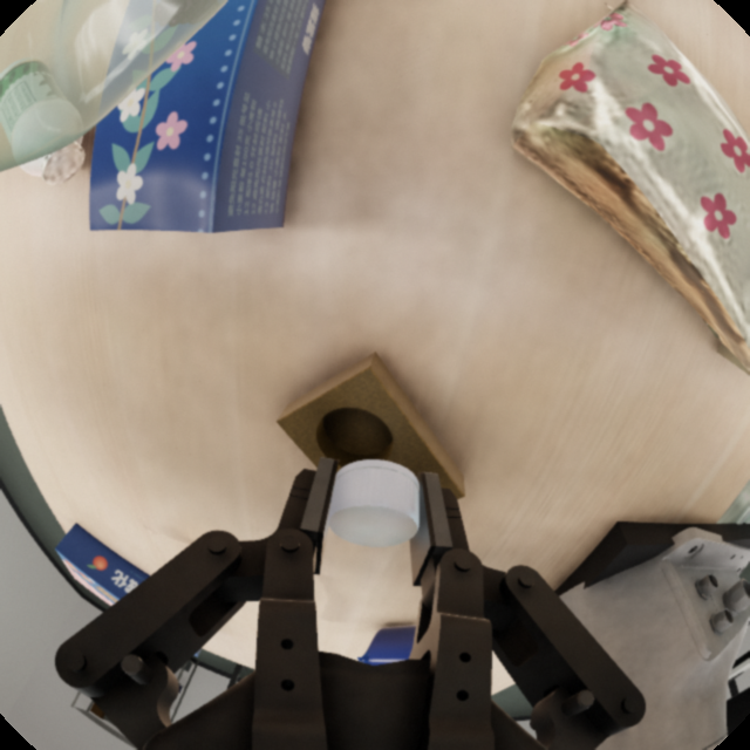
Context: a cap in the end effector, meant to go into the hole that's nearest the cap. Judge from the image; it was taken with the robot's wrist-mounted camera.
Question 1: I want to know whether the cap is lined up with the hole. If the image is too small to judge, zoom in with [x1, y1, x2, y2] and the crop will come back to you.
[260, 330, 500, 570]
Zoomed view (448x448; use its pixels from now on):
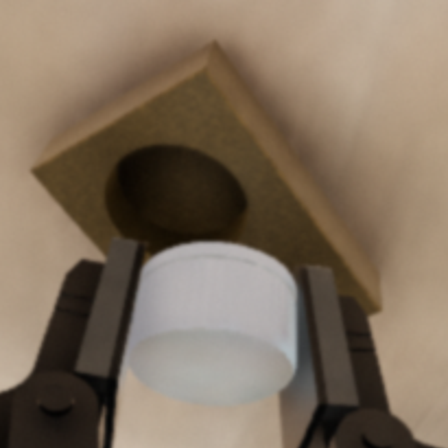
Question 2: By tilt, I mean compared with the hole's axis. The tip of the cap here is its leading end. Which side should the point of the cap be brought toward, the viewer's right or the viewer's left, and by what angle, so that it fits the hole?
The viewer's right, 6°
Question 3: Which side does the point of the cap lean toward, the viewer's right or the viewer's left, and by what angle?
The viewer's left, 6°
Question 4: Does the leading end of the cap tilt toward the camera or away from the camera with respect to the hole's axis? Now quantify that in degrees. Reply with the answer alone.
toward, 9°
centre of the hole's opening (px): (174, 207)
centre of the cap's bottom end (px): (216, 291)
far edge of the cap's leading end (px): (201, 331)
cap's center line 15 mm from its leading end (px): (211, 358)
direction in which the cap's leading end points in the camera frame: [0.07, -0.59, 0.80]
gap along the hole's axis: 23 mm
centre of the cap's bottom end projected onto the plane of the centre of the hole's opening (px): (231, 218)
